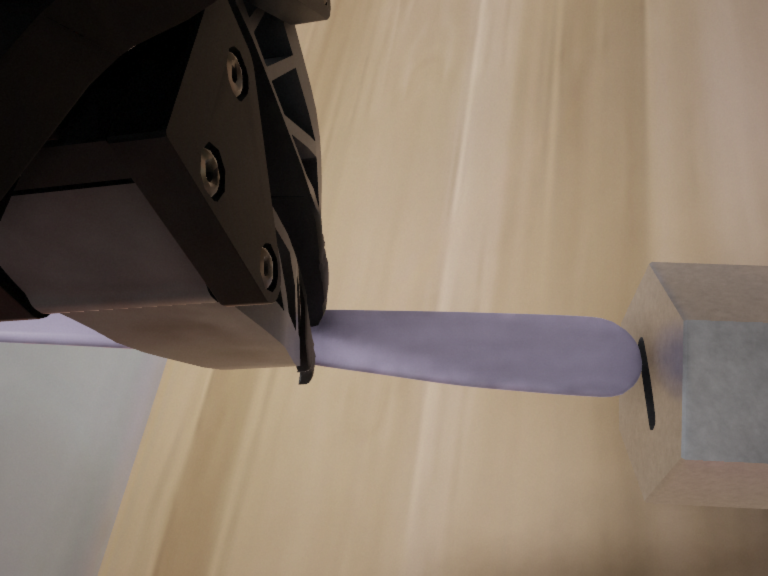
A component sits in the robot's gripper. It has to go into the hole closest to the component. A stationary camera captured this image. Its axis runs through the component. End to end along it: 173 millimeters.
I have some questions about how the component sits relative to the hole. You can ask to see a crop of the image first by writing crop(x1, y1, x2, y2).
crop(340, 180, 720, 560)
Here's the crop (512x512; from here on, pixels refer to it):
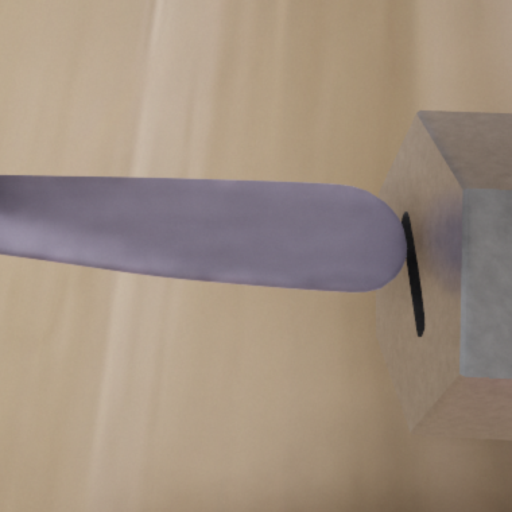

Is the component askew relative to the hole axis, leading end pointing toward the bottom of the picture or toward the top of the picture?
down

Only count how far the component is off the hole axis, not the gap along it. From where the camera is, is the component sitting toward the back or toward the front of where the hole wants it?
front

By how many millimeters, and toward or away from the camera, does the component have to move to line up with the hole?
1.4 mm away from the camera.

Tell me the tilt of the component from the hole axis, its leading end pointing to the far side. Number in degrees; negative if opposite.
4

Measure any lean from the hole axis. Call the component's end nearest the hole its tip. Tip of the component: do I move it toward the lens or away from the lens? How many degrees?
Toward the lens, 4°

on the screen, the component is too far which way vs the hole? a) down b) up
b
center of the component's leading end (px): (404, 242)
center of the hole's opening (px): (413, 271)
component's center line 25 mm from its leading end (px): (253, 228)
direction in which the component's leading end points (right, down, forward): [1.00, 0.09, 0.02]
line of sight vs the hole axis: 73°
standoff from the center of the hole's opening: 1.8 mm
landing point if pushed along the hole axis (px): (416, 242)
